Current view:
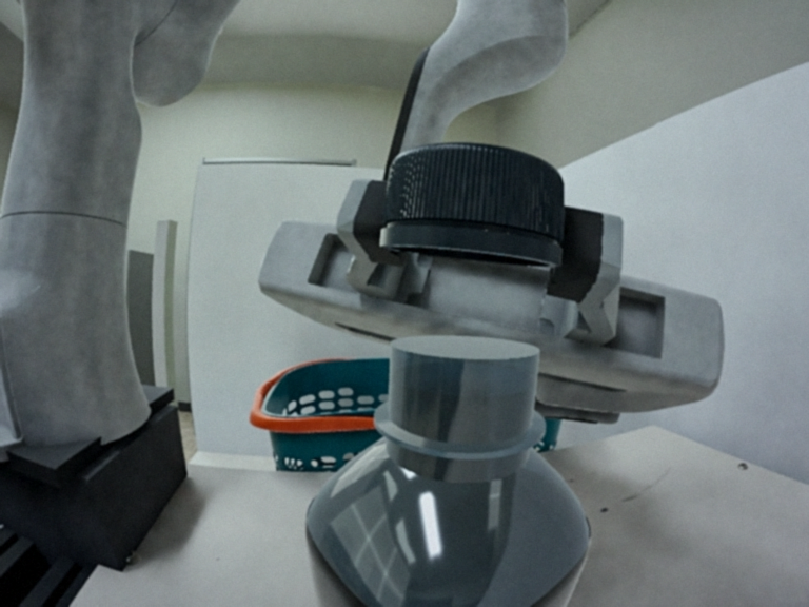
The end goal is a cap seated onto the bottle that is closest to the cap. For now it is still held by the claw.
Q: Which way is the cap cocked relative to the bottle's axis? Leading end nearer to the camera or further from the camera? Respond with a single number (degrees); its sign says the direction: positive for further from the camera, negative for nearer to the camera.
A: 4
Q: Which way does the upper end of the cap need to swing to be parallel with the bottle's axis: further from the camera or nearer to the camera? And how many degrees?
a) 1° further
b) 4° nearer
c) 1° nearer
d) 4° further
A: d
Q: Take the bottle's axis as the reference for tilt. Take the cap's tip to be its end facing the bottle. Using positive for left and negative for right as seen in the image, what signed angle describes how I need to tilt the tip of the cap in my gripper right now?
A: -4°
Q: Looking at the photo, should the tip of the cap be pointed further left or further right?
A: It should be pointed further right.
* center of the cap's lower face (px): (470, 256)
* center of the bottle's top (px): (465, 345)
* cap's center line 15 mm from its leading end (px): (476, 189)
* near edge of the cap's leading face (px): (470, 251)
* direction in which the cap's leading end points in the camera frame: [-0.10, 0.99, 0.11]
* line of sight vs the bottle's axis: 82°
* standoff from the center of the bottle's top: 19.2 mm
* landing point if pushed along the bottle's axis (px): (466, 345)
